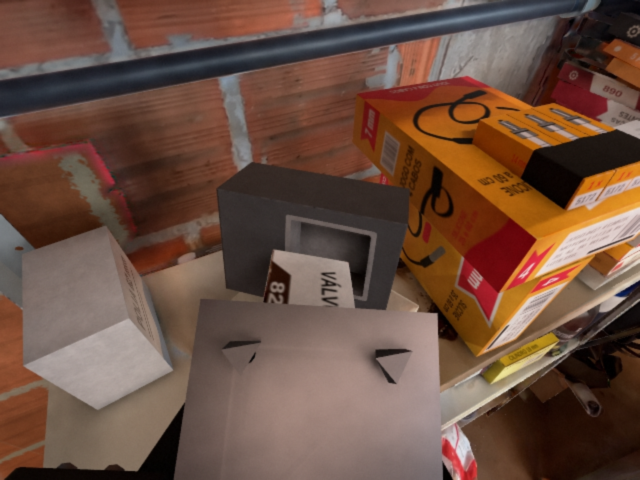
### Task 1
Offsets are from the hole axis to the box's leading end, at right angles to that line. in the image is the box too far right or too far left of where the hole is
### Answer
too far left

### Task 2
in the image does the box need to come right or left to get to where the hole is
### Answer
right

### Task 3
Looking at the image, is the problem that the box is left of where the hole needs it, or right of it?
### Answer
It's left of it.

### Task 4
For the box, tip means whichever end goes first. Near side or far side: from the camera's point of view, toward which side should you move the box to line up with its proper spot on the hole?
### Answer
Near side

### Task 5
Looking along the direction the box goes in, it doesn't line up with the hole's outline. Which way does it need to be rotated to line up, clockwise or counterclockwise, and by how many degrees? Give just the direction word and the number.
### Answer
counterclockwise 7

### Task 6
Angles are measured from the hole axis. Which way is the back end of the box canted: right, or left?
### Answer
It's canted right.

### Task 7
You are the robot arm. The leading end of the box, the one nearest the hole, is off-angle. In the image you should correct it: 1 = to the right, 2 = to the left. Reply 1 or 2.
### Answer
1

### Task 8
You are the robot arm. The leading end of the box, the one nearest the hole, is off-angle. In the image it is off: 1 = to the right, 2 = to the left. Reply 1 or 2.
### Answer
2
